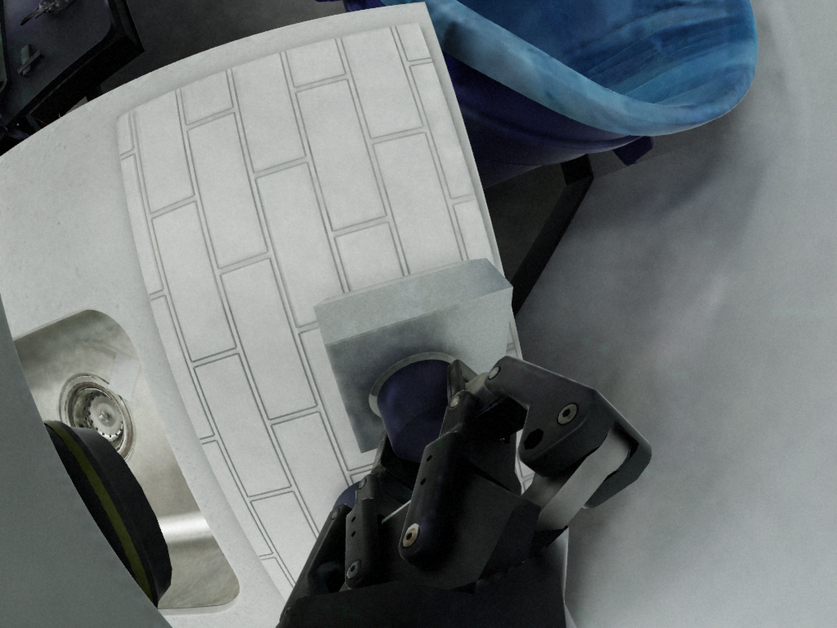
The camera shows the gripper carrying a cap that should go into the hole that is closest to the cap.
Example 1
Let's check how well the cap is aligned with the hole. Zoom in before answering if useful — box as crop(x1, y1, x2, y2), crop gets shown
crop(310, 290, 500, 480)
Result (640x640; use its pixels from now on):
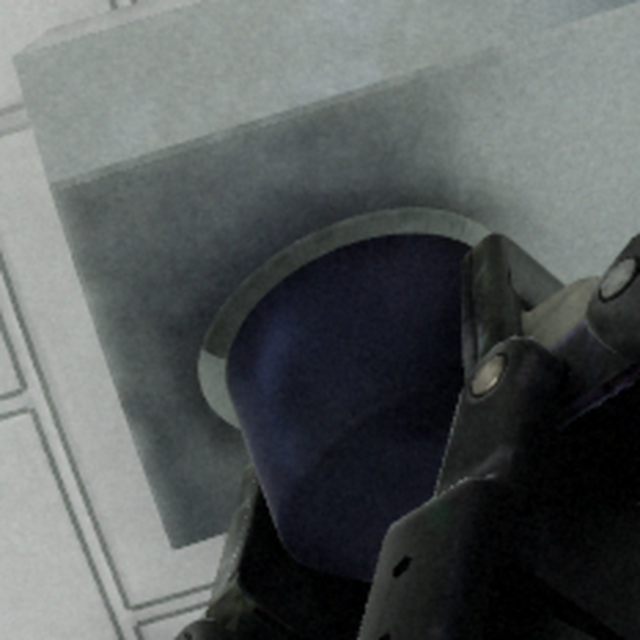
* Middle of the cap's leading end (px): (367, 341)
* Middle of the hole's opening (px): (358, 332)
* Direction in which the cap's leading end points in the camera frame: [-0.32, -0.58, 0.75]
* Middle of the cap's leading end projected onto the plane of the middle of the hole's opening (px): (363, 334)

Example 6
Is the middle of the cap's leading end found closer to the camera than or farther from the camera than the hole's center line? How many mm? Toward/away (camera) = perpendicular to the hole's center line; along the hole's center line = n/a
Farther, 1 mm

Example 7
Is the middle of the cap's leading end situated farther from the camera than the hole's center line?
Yes

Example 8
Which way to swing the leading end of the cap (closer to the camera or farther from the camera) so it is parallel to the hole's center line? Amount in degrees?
Closer, 3°

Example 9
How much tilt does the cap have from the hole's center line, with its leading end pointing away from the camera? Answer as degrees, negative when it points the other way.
3

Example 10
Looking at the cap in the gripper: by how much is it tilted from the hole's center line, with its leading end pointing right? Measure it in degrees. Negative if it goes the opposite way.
1
